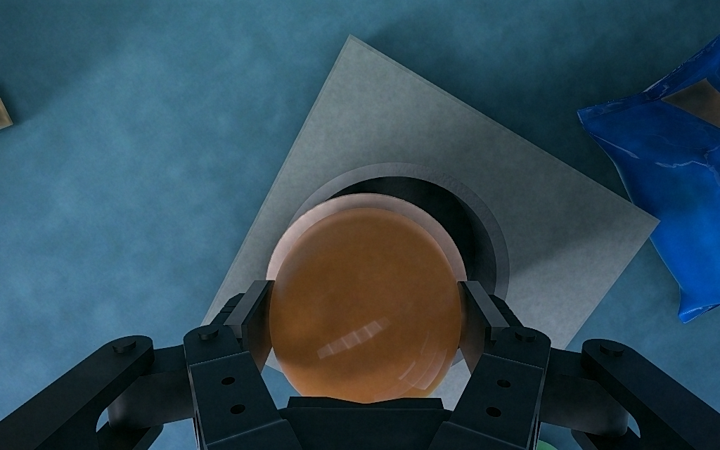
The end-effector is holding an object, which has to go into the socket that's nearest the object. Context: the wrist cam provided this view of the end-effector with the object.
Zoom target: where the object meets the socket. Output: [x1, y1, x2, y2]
[120, 10, 560, 450]
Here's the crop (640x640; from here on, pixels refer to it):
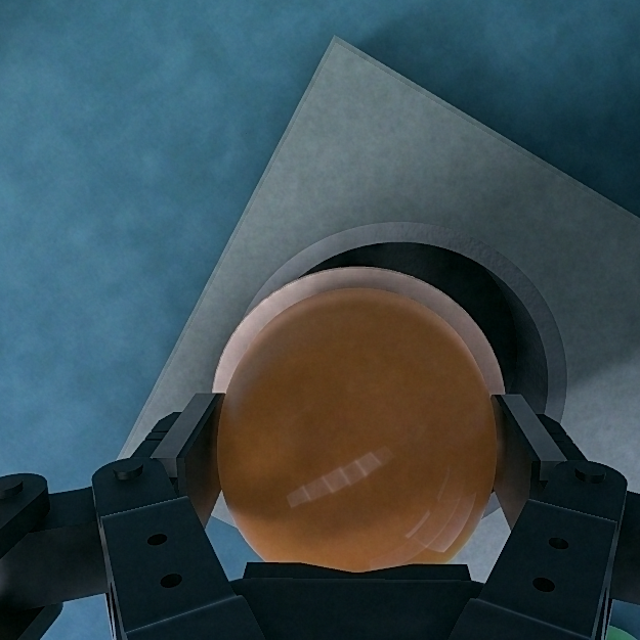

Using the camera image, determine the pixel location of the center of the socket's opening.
[396, 392]

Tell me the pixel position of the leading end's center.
[357, 411]

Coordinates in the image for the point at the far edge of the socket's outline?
[410, 525]

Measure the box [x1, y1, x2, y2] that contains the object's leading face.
[212, 266, 504, 544]

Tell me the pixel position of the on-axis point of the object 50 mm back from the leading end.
[354, 498]

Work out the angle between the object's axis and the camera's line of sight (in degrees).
20 degrees

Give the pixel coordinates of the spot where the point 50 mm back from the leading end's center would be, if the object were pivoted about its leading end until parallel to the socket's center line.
[360, 511]

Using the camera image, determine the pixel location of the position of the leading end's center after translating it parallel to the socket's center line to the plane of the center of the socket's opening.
[357, 405]

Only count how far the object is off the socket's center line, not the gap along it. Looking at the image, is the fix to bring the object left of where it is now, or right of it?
The fix is to bring it right.

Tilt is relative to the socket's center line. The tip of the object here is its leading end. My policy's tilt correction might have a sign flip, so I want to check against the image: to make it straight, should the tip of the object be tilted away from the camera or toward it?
The tip should be tilted toward the camera.

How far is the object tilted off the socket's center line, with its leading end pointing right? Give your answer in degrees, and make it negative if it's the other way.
+1

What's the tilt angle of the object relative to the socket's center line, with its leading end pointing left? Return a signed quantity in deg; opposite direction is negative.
-1

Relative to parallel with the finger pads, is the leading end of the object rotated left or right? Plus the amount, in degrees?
right, 1 degree

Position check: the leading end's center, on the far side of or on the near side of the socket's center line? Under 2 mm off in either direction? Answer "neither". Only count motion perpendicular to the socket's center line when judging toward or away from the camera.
far side

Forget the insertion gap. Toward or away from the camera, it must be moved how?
Toward the camera
